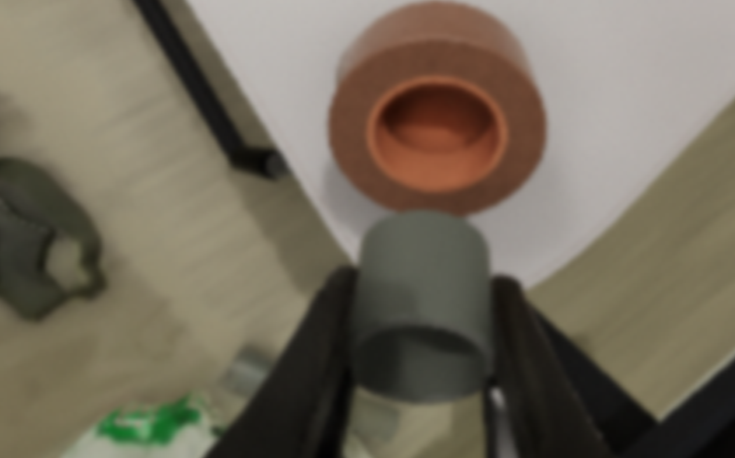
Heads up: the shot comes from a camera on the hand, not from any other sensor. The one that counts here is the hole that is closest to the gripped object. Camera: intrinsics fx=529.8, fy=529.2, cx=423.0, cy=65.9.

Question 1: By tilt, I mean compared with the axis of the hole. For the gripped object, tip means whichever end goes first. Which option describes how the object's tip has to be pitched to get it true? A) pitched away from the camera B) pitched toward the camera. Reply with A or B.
A
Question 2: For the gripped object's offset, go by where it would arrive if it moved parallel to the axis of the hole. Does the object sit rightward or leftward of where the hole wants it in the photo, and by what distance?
Leftward, 1.9 mm
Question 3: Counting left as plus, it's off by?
1.9 mm
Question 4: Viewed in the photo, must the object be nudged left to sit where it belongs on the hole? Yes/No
No
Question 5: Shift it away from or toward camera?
Toward
